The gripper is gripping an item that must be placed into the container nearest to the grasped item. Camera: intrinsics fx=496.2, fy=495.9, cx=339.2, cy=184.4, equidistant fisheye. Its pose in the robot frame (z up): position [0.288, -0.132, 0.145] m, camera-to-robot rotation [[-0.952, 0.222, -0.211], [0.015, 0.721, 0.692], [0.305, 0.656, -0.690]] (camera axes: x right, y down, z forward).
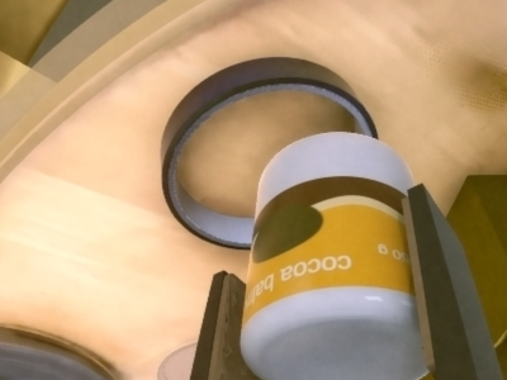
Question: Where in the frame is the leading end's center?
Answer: (336, 192)
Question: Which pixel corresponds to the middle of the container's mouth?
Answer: (274, 176)
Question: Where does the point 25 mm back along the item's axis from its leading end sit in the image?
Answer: (339, 253)
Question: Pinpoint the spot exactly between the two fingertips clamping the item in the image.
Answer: (333, 264)
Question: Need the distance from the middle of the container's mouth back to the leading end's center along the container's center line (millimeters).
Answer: 21.4 mm
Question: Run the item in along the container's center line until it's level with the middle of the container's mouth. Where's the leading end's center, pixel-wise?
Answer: (318, 152)
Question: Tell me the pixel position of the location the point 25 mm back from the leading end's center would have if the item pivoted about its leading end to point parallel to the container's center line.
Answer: (362, 250)
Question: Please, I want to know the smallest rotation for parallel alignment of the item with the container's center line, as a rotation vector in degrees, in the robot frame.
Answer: [-1, -15, 0]
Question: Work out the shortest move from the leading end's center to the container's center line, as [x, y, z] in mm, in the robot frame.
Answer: [16.4, 6.6, 0.0]
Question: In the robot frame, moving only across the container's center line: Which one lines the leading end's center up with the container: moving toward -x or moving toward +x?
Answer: +x
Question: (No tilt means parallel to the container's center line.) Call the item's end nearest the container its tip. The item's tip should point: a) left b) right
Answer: a
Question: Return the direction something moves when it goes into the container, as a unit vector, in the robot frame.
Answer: [0.00, 0.00, -1.00]
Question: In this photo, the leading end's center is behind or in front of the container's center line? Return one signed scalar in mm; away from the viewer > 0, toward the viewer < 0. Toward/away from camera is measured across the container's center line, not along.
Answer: -3.2
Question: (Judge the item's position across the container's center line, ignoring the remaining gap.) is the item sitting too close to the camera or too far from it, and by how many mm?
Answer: too close to the camera, 3.2 mm
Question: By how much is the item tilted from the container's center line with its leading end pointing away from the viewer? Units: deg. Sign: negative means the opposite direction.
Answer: +4
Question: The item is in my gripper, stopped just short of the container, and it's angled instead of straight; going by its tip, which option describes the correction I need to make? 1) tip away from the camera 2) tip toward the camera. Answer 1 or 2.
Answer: 2
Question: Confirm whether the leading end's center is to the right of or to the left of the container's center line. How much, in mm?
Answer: right, 17.4 mm
